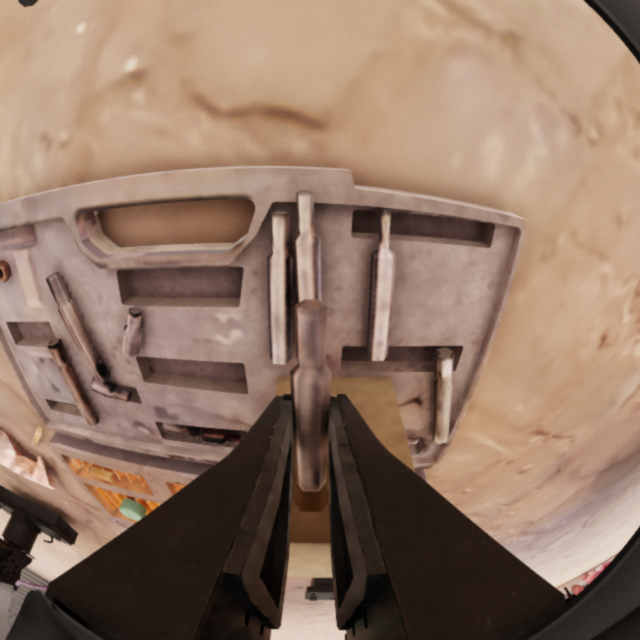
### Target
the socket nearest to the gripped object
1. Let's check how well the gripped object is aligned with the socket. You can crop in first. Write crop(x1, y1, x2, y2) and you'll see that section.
crop(230, 410, 380, 560)
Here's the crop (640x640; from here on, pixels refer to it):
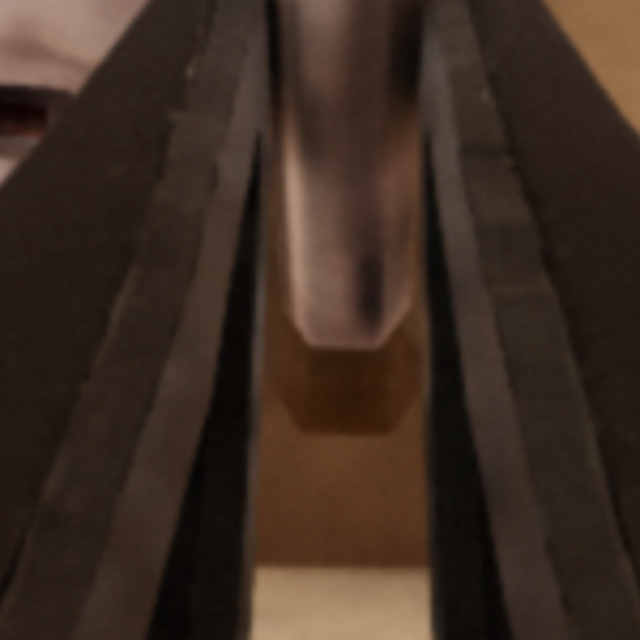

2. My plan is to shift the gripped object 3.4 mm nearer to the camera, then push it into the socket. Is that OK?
Yes. It's already straight, so go ahead.

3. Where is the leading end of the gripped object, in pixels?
(345, 306)

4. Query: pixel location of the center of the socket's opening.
(346, 369)

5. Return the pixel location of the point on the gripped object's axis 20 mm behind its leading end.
(345, 173)

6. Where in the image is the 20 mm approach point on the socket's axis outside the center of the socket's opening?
(347, 254)

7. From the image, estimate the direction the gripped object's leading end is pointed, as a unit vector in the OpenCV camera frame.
[-0.02, 0.88, 0.48]

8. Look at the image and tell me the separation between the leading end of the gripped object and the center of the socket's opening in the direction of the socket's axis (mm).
5.8 mm

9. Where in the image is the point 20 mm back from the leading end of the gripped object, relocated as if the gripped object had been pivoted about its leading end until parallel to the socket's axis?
(346, 179)

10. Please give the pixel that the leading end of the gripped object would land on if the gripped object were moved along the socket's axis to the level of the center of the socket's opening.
(345, 338)
